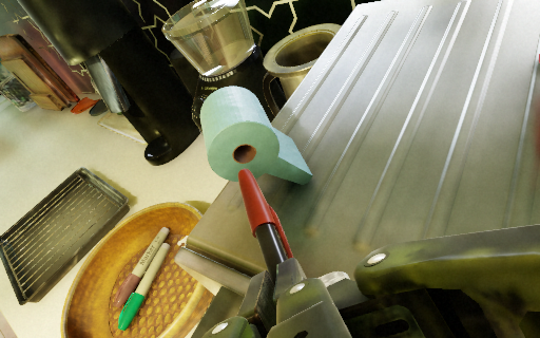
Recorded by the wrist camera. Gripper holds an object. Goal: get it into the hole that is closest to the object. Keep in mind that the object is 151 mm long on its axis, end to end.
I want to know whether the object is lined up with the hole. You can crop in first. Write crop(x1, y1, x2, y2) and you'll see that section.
crop(180, 110, 290, 220)
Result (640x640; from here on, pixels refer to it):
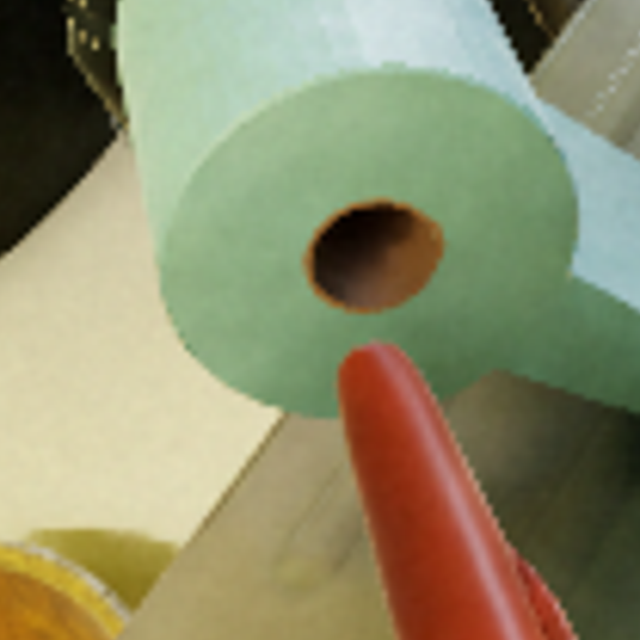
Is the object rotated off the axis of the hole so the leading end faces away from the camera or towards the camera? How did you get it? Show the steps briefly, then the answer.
Leading end at (371, 368)
20 mm back along its center line: (432, 535)
If it were straight, that would be at (420, 525)
The difference has a component of 14.0 px away from the camera
At about 9.06 px/mm, that's 14.0 / 9.06 = 1.5 mm
Its tail end leans asin(1.5 / 20) = 4° that way, so its leading end points towards the camera
Final answer: Towards
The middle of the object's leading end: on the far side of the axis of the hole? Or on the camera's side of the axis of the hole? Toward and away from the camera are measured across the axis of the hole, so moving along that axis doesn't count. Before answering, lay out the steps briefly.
Leading end at (371, 368), hole at (375, 256)
Gap along the axis ≈ 12.8 mm
Pushed straight in, it lands at (345, 282)
Its miss has a component of 15.2 px away from the camera
Scale that way ≈ 8.81 px/mm
Offset = 15.2 / 8.81 = 1.7 mm
Final answer: Far side
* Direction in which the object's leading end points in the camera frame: [-0.29, -0.65, 0.70]
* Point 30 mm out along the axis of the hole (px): (448, 473)
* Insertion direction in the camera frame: [-0.25, -0.60, 0.76]
